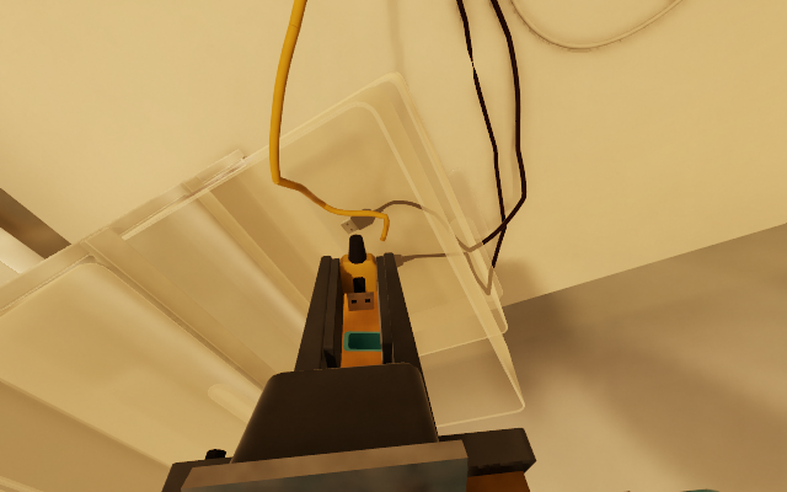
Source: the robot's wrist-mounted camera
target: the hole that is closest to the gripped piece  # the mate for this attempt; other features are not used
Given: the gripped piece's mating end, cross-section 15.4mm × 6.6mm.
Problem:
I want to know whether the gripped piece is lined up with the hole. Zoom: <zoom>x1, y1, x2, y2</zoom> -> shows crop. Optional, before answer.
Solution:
<zoom>250, 220, 420, 390</zoom>
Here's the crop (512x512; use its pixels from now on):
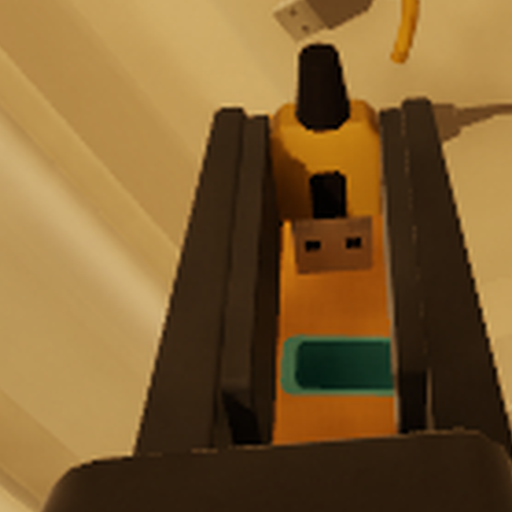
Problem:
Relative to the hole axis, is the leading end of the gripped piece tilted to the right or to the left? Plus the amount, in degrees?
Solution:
Right, 6 degrees
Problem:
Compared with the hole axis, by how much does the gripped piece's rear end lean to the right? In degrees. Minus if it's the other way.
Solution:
-6
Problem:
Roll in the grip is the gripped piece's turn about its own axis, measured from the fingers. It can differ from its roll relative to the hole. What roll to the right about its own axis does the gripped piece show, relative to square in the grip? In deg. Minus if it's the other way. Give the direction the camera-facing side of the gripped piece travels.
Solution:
+1
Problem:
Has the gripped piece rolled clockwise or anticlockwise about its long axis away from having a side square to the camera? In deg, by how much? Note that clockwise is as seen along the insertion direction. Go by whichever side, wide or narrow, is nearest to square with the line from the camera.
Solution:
Clockwise, 2 degrees
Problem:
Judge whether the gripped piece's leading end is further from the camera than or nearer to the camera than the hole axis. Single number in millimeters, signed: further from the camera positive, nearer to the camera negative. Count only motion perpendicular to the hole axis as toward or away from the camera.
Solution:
+6.2
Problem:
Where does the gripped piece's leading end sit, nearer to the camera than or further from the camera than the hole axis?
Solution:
Further
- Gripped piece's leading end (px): (335, 261)
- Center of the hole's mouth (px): (352, 364)
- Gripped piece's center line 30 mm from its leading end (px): (323, 108)
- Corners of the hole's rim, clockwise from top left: (296, 340), (406, 342), (409, 389), (294, 389)
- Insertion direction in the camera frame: [-0.12, 0.82, 0.55]
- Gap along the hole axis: 16.2 mm
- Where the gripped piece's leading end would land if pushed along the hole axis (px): (329, 331)
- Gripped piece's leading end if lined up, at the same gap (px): (359, 294)
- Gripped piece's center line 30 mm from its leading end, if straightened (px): (348, 105)
